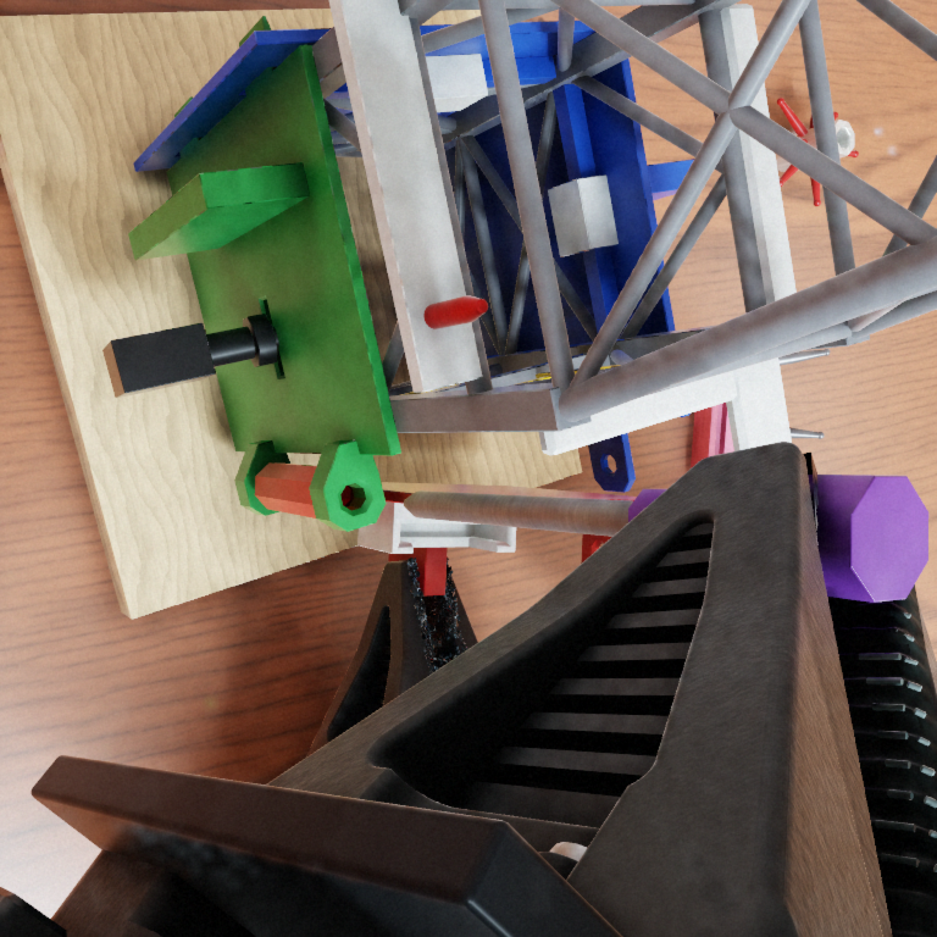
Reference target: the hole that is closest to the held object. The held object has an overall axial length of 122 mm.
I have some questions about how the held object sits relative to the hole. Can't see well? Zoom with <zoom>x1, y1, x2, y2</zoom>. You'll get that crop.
<zoom>310, 410, 510, 610</zoom>
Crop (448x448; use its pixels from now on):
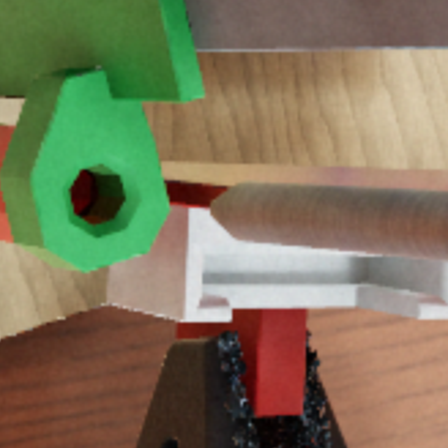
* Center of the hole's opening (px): (102, 194)
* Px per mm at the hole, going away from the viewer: 8.1
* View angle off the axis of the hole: 25°
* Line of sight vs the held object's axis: 28°
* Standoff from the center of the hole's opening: 31.6 mm
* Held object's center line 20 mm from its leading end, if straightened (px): (317, 221)
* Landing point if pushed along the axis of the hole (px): (89, 193)
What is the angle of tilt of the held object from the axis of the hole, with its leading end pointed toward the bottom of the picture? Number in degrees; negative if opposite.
1
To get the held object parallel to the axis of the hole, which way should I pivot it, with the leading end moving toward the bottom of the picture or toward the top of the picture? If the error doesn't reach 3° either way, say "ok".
ok
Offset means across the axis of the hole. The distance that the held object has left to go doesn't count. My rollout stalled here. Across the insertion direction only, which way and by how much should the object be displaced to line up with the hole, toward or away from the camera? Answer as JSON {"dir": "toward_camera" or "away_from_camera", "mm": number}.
{"dir": "away_from_camera", "mm": 1.6}
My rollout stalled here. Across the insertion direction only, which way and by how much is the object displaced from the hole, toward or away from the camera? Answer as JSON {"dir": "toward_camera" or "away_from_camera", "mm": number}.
{"dir": "toward_camera", "mm": 1.6}
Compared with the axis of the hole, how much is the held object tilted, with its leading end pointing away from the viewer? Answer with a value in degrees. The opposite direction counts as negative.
-1
